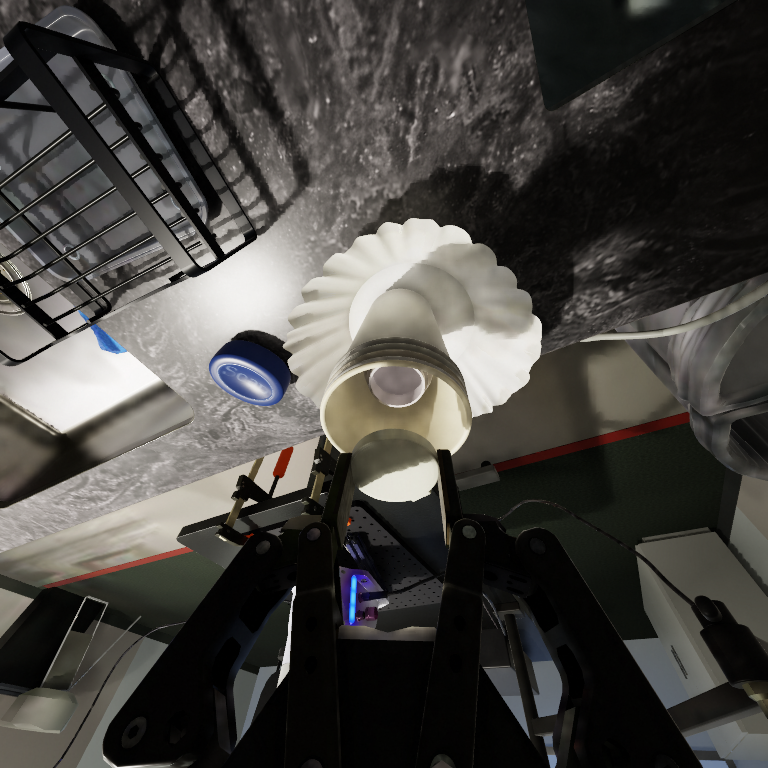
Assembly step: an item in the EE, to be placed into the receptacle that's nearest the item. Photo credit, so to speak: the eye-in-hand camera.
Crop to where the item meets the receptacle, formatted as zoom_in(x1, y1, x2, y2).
zoom_in(250, 270, 510, 530)
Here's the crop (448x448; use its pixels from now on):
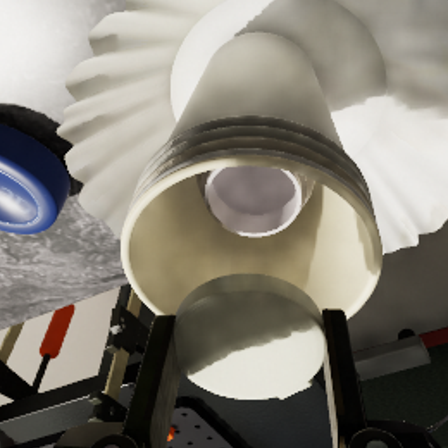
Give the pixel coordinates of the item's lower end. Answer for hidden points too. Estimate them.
(248, 330)
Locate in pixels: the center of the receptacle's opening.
(249, 266)
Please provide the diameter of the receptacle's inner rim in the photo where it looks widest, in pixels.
244
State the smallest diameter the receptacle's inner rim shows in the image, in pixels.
173
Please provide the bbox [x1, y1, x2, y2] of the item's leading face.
[174, 272, 324, 380]
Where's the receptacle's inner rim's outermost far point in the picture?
(246, 342)
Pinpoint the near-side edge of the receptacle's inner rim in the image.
(252, 165)
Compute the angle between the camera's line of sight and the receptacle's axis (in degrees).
45
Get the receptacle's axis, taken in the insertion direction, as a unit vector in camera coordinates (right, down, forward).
[0.05, -0.61, 0.79]
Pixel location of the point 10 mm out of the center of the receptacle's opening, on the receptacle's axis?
(248, 288)
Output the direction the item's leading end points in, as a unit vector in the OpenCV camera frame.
[0.05, -0.53, 0.85]
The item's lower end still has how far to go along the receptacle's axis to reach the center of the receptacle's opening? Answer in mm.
26.3 mm
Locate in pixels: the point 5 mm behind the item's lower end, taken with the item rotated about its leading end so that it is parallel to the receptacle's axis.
(248, 344)
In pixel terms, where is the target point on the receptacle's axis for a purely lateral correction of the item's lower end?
(247, 330)
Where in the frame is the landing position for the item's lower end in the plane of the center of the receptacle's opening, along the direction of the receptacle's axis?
(250, 265)
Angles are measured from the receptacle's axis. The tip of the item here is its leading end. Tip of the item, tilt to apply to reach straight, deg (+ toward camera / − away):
6°
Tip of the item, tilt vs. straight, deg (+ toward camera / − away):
-6°
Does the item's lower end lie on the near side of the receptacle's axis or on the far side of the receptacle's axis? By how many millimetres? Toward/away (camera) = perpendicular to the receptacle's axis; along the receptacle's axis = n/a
0.3 mm to the near side
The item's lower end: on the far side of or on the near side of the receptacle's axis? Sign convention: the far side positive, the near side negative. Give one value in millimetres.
-0.3
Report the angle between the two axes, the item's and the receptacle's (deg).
6
